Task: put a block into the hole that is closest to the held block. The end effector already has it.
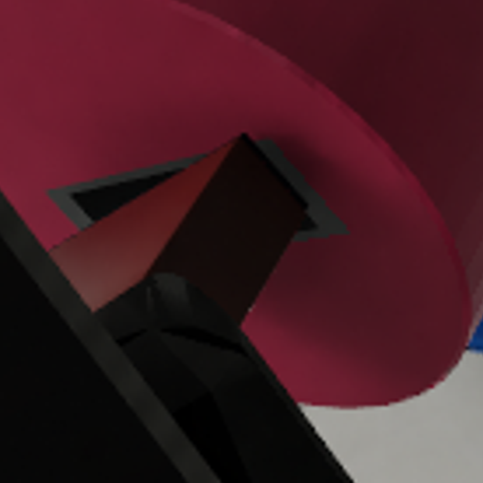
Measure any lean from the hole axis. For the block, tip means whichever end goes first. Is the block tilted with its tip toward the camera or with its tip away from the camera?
It's tilted 16° with its tip away from the camera.

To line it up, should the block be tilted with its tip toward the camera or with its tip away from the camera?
Tilt it 16° with its tip toward the camera.

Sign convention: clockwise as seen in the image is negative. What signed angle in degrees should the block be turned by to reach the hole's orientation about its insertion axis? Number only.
-7

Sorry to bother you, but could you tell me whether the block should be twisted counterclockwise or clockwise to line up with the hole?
Clockwise

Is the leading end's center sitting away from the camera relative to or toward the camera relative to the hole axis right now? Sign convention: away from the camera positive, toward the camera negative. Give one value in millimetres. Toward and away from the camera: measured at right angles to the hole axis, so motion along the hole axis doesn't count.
-7

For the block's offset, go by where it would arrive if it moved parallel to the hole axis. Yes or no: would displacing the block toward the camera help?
No
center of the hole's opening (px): [187, 210]
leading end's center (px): [173, 227]
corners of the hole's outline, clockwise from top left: [68, 194], [253, 151], [319, 228], [129, 261]
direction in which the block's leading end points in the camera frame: [0.38, -0.49, 0.79]
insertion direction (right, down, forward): [0.48, -0.65, 0.59]
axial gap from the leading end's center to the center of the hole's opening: 7 mm
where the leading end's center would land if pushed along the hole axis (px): [206, 179]
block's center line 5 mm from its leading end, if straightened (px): [149, 263]
